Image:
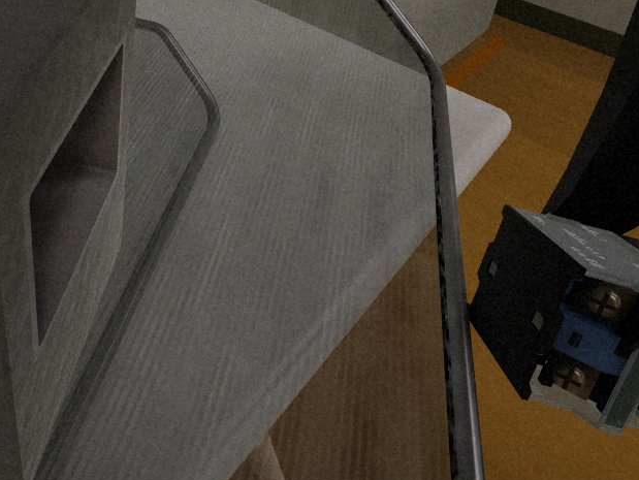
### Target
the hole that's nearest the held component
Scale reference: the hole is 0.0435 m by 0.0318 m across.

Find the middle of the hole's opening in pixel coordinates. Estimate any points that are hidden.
[84, 182]
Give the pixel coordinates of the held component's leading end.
[512, 292]
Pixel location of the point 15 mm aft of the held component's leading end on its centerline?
[583, 310]
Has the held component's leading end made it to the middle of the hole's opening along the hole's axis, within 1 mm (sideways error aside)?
No
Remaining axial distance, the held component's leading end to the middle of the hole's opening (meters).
0.0857 m
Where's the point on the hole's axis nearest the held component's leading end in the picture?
[608, 289]
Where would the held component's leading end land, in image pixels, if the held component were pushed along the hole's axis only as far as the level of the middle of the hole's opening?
[112, 209]
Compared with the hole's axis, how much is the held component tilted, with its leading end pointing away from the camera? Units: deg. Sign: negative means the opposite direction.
-2.9
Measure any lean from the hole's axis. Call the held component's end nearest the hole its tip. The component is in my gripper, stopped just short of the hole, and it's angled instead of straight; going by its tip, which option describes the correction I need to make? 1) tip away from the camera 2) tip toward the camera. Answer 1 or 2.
1
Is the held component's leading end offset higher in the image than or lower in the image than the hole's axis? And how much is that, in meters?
0.0038 m lower
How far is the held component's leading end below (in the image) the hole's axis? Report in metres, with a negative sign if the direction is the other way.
0.0038
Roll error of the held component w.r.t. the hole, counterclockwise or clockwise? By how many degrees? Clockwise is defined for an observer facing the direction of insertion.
21.3° clockwise
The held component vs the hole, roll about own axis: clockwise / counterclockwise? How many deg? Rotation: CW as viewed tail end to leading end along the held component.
21.3° clockwise
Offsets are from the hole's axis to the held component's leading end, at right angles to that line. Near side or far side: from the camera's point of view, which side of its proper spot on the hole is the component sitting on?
Far side
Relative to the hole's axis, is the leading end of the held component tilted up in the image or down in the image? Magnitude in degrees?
2.8° up
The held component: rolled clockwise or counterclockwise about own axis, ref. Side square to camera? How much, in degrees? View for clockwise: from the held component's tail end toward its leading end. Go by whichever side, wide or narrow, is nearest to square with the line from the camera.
22.0° counterclockwise
